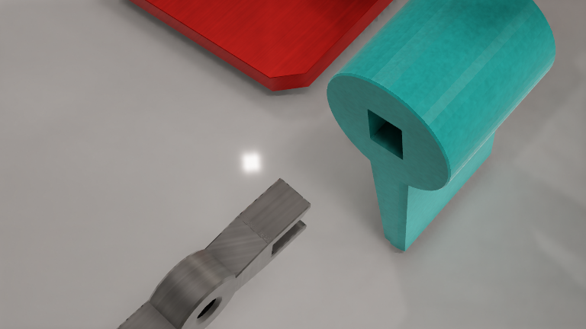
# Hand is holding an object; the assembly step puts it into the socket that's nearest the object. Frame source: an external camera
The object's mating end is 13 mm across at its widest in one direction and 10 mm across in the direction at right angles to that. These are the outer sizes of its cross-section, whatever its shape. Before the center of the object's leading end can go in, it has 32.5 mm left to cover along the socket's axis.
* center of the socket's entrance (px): [385, 134]
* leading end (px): [293, 203]
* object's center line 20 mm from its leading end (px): [234, 257]
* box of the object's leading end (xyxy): [277, 176, 311, 228]
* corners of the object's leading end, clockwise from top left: [280, 176], [311, 204], [306, 228], [277, 202]
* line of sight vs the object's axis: 68°
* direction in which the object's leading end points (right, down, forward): [0.68, -0.61, 0.40]
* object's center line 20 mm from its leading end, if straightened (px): [236, 262]
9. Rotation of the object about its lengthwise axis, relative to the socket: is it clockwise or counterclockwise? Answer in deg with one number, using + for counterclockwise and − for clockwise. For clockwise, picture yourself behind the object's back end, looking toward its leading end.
-10
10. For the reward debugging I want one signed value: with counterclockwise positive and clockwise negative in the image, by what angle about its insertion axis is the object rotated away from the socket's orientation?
-10°
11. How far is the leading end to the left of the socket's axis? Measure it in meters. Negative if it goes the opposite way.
0.0048
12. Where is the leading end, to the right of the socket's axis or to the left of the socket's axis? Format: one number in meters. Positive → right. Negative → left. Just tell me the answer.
-0.0048
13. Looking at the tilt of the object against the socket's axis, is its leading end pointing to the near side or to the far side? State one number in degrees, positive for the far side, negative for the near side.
5
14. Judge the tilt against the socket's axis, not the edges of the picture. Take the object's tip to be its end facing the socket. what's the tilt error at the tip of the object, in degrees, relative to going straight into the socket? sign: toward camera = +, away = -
-5°
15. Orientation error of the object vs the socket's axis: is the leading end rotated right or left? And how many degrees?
3° right
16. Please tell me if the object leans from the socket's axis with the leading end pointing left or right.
right
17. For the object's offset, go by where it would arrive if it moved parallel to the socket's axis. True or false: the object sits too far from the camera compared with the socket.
False
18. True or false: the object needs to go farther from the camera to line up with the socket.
True
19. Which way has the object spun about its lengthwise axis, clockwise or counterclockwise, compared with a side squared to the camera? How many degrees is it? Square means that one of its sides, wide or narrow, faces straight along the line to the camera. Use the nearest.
16° counterclockwise
